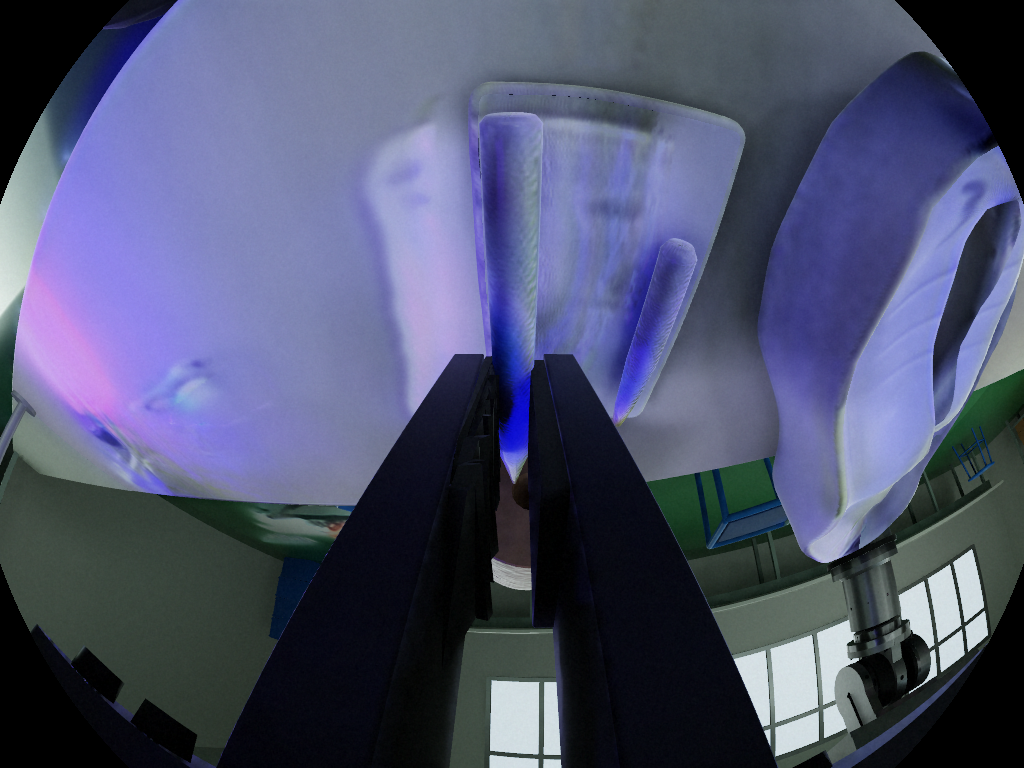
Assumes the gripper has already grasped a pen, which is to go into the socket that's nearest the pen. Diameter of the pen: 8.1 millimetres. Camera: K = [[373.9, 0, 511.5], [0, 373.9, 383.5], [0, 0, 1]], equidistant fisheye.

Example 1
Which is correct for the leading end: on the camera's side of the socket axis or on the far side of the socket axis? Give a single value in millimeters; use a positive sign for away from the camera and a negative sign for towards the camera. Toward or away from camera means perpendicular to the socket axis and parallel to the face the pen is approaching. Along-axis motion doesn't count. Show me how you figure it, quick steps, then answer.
Leading end at (514, 482), socket at (532, 490)
Gap along the axis ≈ 1.0 mm
Pushed straight in, it lands at (514, 483)
Its miss has a component of 5.8 px away from the camera
Scale that way ≈ 2.89 px/mm
Offset = 5.8 / 2.89 = 2.0 mm
So: 2.0

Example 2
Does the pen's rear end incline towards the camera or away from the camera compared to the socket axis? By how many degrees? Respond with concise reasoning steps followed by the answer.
If it were straight, the pen would be seen about 24° from end-on
It's seen about 26° from end-on
Its rear end leans 26 - 24 = 2° away from the camera, so its leading end points towards the camera
So: Away, 2°

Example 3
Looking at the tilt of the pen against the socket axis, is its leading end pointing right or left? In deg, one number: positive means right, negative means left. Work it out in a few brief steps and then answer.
Leading end at (514, 482)
50 mm back along its center line: (513, 374)
If it were straight, that would be at (517, 378)
The difference has a component of 4.3 px left
At about 4.92 px/mm, that's 4.3 / 4.92 = 0.9 mm
Its rear end leans asin(0.9 / 50) = 1° that way, so its leading end points right
So: 1

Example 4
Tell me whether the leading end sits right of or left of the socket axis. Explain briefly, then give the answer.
Leading end at (514, 482), socket at (532, 490)
Gap along the axis ≈ 1.0 mm
Pushed straight in, it lands at (514, 483)
Its miss has a component of 19.2 px left
Scale that way ≈ 3.19 px/mm
Offset = 19.2 / 3.19 = 6.0 mm
So: Left

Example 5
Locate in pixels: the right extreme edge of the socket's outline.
(554, 492)

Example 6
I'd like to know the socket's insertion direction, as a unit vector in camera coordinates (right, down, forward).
[-0.01, 0.64, 0.77]

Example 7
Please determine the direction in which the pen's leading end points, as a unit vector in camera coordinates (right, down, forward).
[0.01, 0.65, 0.76]

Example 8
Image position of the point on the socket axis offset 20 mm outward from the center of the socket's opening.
(537, 461)
